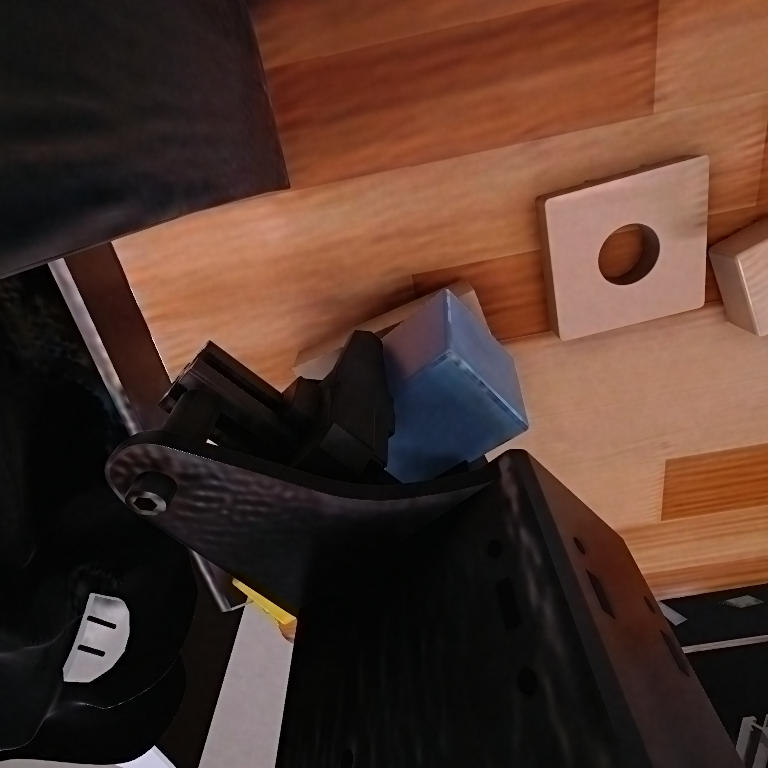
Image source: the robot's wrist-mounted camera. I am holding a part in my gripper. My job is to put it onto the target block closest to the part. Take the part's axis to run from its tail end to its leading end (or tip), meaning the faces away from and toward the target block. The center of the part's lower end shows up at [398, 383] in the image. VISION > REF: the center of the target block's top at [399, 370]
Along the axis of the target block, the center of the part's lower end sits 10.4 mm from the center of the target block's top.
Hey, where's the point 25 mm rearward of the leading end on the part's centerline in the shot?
[392, 445]
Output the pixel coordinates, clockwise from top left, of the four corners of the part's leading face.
[295, 406], [446, 285], [515, 357], [363, 457]
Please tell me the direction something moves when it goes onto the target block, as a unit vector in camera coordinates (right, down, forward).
[-0.02, -0.44, 0.90]
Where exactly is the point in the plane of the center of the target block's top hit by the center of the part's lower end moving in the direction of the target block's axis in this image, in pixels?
[397, 369]
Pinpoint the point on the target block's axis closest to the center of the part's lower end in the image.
[400, 384]
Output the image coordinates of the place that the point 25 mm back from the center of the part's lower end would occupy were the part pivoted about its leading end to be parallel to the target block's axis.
[403, 428]
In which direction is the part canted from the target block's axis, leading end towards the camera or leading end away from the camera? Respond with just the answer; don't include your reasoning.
towards
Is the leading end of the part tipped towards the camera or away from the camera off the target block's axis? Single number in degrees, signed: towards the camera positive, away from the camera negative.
11
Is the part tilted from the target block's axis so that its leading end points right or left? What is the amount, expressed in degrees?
right, 7°
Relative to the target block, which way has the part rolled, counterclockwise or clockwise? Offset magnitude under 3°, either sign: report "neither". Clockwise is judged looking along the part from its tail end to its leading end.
counterclockwise
